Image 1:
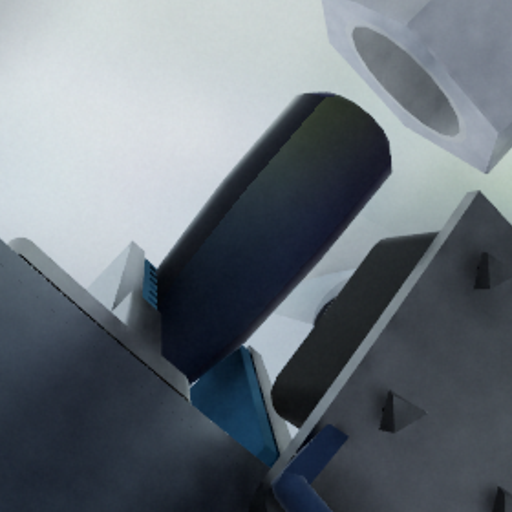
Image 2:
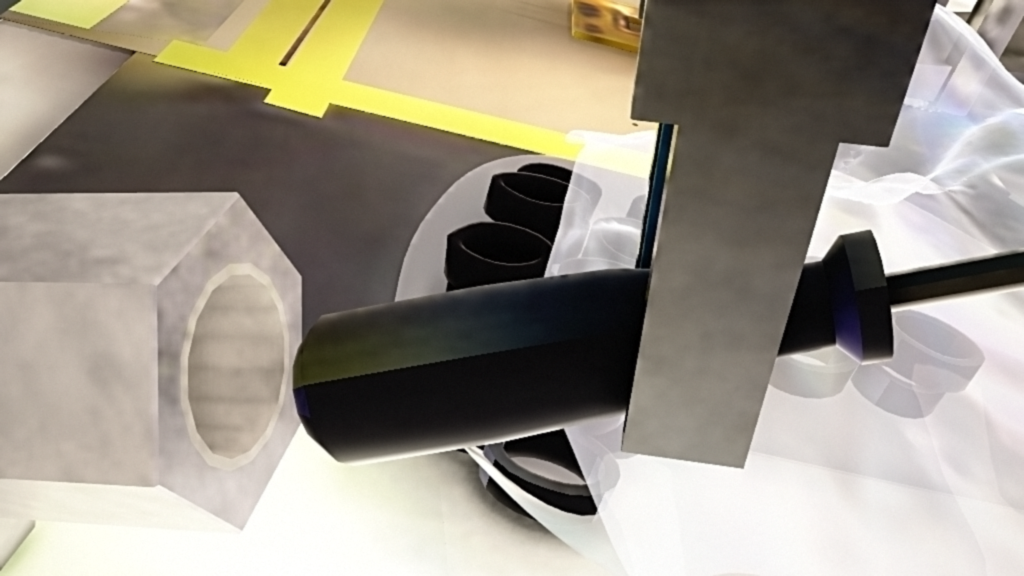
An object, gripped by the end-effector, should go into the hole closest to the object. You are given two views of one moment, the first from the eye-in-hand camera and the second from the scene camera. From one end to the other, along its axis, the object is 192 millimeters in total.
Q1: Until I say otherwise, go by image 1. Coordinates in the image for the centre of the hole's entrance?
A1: (405, 82)
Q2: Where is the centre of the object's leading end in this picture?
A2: (354, 125)
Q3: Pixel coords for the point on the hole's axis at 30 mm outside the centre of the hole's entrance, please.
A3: (311, 179)
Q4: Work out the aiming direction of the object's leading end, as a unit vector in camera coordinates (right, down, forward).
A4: [0.59, -0.73, 0.34]
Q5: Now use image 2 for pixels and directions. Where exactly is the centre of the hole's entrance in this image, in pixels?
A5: (241, 364)
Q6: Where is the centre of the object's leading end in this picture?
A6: (323, 390)
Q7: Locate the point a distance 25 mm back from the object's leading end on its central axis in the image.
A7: (459, 366)
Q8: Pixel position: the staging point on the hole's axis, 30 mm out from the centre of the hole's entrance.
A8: (410, 369)
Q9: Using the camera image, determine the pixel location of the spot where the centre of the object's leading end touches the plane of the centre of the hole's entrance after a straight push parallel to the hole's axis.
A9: (247, 388)
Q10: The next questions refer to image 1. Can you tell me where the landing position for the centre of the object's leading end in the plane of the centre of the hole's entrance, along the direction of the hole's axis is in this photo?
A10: (396, 82)
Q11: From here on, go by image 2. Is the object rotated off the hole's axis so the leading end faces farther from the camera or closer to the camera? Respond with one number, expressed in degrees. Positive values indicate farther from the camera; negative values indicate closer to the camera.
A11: 7
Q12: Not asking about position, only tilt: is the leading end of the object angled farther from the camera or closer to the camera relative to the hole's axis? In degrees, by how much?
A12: 7 degrees farther
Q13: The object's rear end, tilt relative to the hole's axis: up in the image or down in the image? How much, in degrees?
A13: 11 degrees up
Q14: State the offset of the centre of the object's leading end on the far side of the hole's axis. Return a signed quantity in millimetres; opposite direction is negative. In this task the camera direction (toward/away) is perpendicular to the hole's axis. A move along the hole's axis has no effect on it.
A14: 2.8
